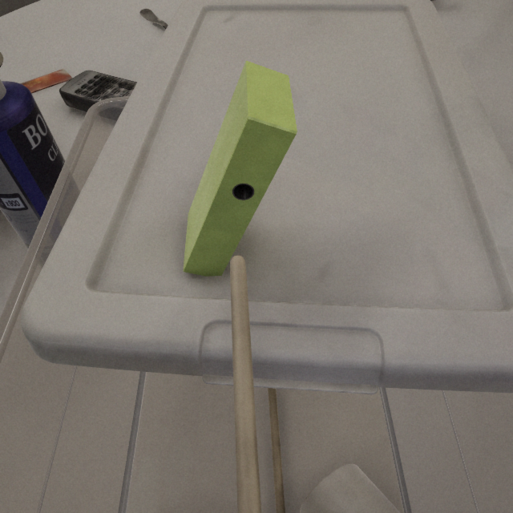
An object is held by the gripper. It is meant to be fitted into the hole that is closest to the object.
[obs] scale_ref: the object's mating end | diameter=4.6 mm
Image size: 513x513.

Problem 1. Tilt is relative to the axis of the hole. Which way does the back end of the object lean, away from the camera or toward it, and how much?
Away from the camera, 3 degrees.
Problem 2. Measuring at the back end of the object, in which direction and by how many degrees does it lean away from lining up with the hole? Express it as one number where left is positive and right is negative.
-2°
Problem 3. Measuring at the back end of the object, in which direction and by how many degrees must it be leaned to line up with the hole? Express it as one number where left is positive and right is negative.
+2°
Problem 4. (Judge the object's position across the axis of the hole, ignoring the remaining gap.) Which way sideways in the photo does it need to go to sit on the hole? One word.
right
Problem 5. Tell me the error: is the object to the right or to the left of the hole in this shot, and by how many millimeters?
To the left, 2.0 millimeters
